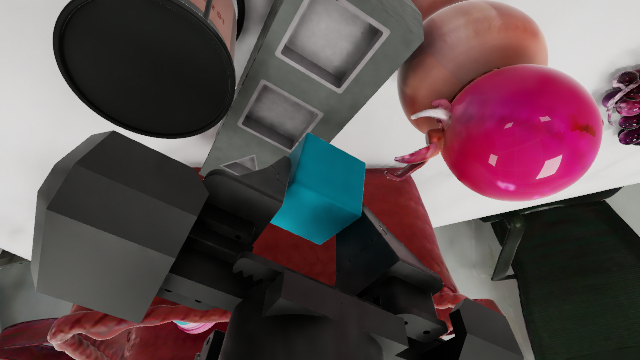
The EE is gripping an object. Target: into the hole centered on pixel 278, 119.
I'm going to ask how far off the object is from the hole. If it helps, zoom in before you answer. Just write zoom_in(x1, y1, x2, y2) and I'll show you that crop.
zoom_in(150, 0, 500, 350)
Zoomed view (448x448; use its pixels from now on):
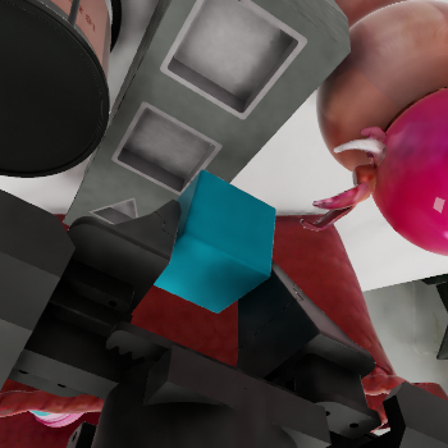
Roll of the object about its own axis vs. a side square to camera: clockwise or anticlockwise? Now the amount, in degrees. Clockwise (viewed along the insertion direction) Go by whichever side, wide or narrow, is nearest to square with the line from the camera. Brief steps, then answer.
Across its leading end, its midline runs from (181, 192) to (251, 231)
Square to the camera, that would run from (177, 202) to (257, 222)
So it's rolled about 21° clockwise
Answer: clockwise, 21°
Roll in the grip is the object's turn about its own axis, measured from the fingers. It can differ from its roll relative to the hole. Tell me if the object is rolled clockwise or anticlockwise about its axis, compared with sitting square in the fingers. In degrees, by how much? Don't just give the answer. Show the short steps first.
Across its leading end, its midline runs from (181, 192) to (251, 231)
Square in the fingers, that would run from (181, 192) to (251, 231)
So it's rolled about 0°
Answer: 0°
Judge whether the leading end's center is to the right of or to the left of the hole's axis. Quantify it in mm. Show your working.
Leading end at (217, 212), hole at (164, 153)
Gap along the axis ≈ 38.1 mm
Pushed straight in, it lands at (229, 164)
Its miss has a component of 65.3 px to the right
Scale that way ≈ 1.81 px/mm
Offset = 65.3 / 1.81 = 36.1 mm
Answer: right, 36.1 mm
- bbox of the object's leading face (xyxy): [162, 164, 277, 251]
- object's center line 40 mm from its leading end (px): (200, 277)
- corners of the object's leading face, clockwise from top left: (204, 164), (277, 208), (228, 251), (162, 216)
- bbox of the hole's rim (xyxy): [116, 103, 216, 194]
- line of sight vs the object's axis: 46°
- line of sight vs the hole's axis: 41°
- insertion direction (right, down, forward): [0.18, -0.73, 0.66]
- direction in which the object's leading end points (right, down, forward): [0.18, -0.73, 0.66]
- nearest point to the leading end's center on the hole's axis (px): (144, 199)
